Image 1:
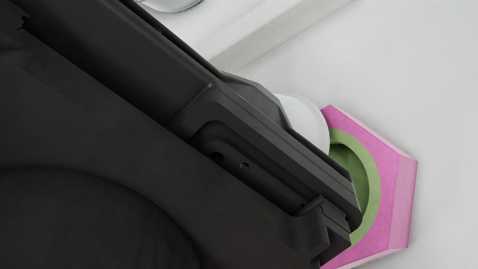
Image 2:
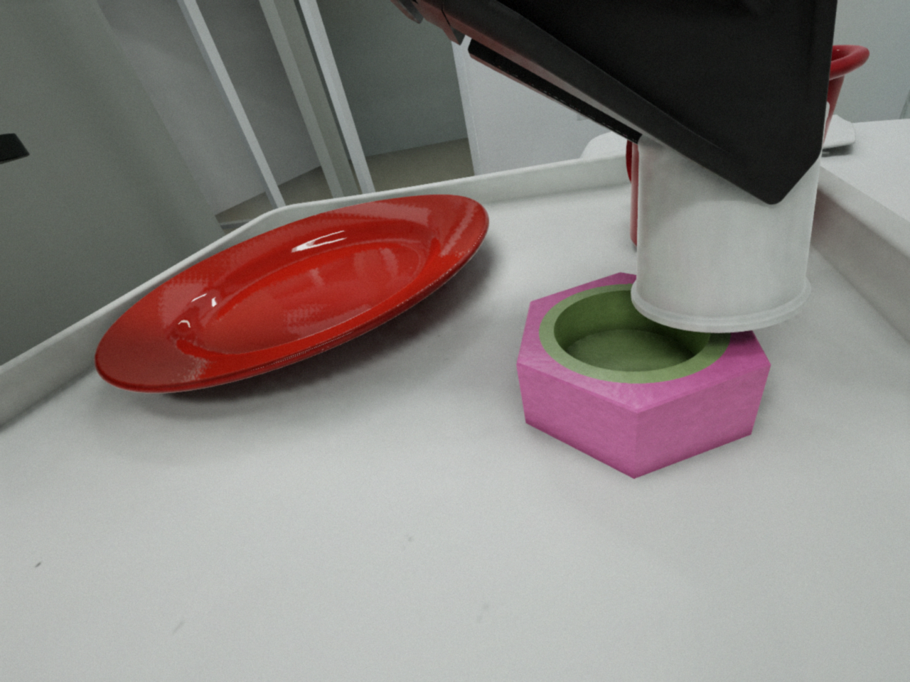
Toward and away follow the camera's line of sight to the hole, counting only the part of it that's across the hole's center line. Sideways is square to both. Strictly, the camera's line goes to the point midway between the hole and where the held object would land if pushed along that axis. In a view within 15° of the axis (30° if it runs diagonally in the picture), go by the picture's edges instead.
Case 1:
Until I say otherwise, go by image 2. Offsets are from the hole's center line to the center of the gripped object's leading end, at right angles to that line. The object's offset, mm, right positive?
23 mm
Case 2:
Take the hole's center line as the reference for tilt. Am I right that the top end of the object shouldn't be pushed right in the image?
No
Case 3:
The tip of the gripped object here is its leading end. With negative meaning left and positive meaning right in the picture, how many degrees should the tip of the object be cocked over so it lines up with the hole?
-3.7°
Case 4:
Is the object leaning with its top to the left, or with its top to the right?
Top to the left
